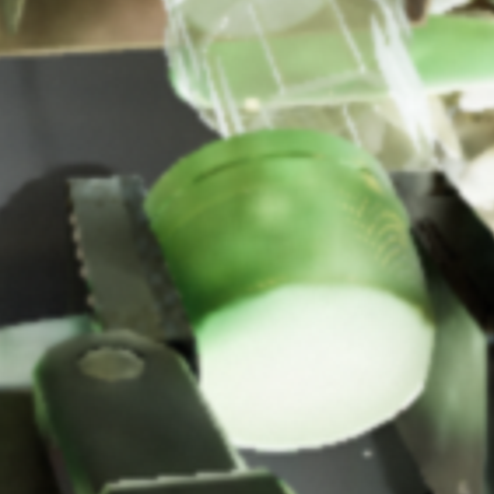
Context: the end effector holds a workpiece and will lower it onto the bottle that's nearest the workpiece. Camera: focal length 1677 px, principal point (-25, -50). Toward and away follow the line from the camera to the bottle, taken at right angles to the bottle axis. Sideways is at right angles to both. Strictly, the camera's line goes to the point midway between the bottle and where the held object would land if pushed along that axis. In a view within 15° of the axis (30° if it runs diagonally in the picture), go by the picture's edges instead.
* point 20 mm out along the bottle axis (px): (397, 300)
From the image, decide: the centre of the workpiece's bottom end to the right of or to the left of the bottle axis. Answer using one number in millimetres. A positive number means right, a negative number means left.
-9
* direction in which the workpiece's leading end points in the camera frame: [-0.05, -0.62, 0.79]
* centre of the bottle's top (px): (334, 146)
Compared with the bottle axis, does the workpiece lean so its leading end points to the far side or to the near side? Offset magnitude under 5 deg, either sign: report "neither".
neither
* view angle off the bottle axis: 47 deg
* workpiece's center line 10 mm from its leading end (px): (285, 301)
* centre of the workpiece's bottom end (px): (265, 220)
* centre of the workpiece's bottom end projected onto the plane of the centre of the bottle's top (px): (248, 173)
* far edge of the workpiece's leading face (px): (296, 299)
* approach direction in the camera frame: [-0.11, -0.59, 0.80]
